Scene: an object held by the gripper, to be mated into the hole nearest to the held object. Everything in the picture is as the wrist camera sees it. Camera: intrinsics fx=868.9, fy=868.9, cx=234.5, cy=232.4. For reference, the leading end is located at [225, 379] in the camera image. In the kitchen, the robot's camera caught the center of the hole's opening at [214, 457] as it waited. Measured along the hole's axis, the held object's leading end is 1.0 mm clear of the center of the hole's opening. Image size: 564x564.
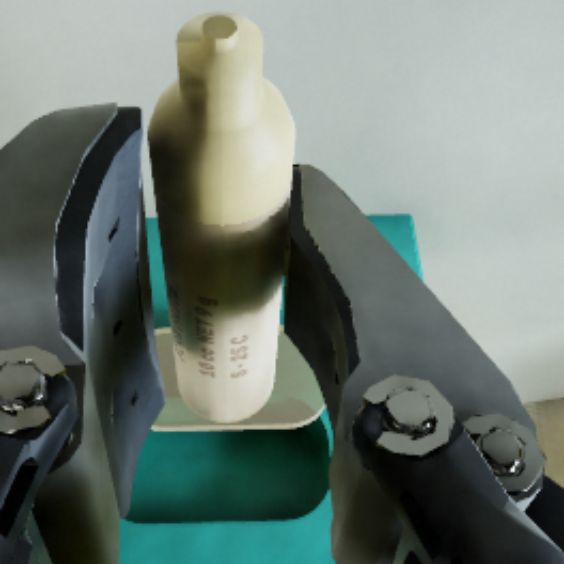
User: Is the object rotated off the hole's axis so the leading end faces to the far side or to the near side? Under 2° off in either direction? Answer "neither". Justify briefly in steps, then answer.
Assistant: If it were straight, the object would be seen about 25° from end-on
It's seen about 25° from end-on
Its rear end leans 25 - 25 = 0°
Final answer: neither

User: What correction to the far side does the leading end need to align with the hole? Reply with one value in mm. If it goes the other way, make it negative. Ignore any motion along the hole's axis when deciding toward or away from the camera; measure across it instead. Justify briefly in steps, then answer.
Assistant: Leading end at [225, 379], hole at [214, 457]
Gap along the axis ≈ 1.0 mm
Pushed straight in, it lands at [225, 381]
Its miss has a component of 75.2 px to the far side
Scale that way ≈ 5.05 px/mm
Offset = 75.2 / 5.05 = 14.9 mm
Final answer: -14.9

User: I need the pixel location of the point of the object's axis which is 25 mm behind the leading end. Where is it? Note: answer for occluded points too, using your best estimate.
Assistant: [224, 314]

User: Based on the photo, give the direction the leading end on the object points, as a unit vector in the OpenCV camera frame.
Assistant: [0.00, 0.57, 0.82]
